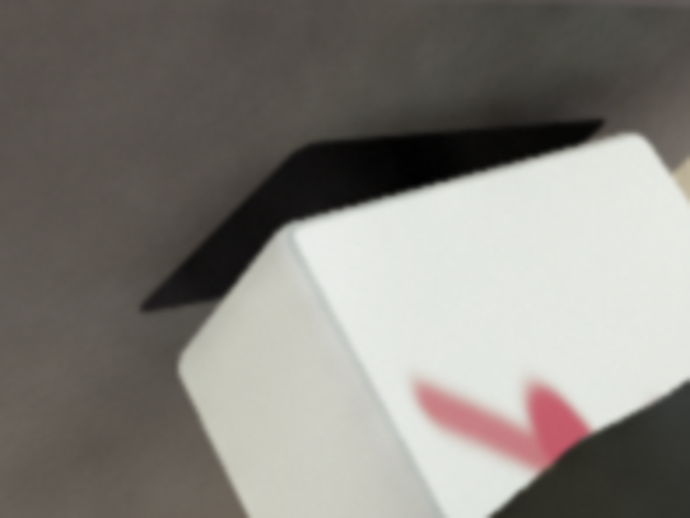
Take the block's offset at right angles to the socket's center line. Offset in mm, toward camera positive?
3.6 mm
